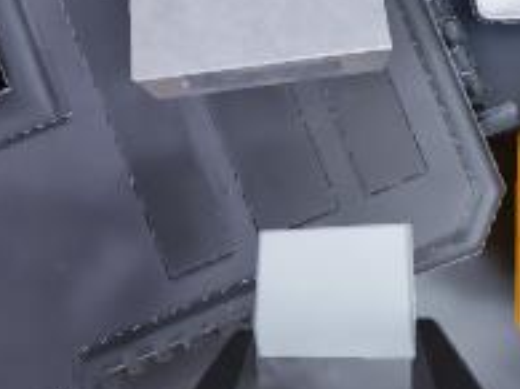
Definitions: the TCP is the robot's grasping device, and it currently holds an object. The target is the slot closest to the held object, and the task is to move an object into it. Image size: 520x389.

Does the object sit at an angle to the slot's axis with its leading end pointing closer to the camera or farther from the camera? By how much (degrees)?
8° farther

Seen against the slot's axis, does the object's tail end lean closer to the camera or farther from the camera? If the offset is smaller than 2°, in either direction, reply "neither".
closer

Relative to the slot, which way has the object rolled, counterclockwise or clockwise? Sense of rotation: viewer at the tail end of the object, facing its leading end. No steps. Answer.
counterclockwise

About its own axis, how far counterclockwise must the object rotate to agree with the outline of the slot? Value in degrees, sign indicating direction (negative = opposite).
-16

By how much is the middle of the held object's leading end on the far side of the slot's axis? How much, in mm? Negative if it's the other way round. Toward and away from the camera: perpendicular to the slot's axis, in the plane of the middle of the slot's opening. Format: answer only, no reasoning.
-2.8

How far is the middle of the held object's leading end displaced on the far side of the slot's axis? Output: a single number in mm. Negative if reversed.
-2.8

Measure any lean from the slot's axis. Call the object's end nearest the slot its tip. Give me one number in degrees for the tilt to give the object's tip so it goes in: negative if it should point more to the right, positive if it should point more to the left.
+8°

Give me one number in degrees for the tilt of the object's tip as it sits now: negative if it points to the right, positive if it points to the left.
-8°

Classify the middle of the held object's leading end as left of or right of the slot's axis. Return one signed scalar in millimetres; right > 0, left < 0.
+9.7

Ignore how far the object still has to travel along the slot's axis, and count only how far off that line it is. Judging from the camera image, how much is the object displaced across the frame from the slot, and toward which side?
9.7 mm toward the right
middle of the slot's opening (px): x=263, y=75
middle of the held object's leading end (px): x=333, y=228
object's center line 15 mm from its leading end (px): x=332, y=320
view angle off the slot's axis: 73°
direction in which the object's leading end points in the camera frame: [0.01, -0.90, 0.44]
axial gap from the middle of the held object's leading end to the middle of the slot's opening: 30.7 mm
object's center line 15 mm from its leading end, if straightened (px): x=344, y=319
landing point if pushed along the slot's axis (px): x=312, y=65
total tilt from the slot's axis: 12°
